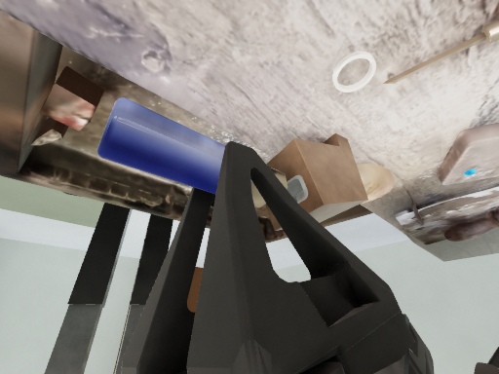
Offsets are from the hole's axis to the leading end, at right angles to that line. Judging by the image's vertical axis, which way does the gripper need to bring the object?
Down

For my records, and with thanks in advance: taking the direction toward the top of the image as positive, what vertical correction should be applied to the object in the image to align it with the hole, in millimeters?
-3.1 mm

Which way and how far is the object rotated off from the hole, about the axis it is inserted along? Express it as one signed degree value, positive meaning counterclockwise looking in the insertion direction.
+4°

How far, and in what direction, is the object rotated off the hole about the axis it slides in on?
4 degrees counterclockwise

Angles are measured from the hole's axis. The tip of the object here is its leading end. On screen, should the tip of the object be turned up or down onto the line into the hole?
up

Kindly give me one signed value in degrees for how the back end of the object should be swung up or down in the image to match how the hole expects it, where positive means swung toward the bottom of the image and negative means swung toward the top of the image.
+18°

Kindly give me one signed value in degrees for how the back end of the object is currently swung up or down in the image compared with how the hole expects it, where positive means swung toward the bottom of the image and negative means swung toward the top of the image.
-18°
